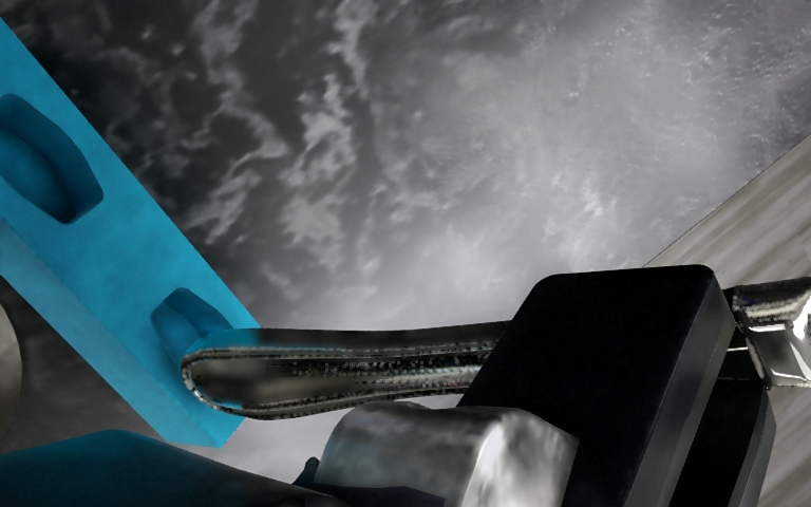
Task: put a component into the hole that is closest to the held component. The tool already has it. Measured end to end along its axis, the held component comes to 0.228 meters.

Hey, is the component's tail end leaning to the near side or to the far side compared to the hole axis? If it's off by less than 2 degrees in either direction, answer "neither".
Far side
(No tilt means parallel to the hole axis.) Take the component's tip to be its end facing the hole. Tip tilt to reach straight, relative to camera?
5° away from the camera.
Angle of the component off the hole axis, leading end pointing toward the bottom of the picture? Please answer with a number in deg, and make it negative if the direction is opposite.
1
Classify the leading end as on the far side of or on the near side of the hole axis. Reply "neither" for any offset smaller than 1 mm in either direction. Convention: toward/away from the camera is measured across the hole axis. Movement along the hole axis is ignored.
Near side
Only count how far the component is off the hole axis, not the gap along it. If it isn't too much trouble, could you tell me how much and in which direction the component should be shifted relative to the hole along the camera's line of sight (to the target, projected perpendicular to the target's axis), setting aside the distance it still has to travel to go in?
3 mm away from the camera
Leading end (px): (198, 379)
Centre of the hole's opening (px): (203, 343)
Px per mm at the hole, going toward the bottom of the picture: 4.5
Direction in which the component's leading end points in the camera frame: [-0.74, 0.17, 0.65]
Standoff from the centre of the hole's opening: 0.3 cm
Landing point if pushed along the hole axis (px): (192, 379)
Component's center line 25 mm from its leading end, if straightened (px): (258, 377)
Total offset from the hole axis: 0.8 cm
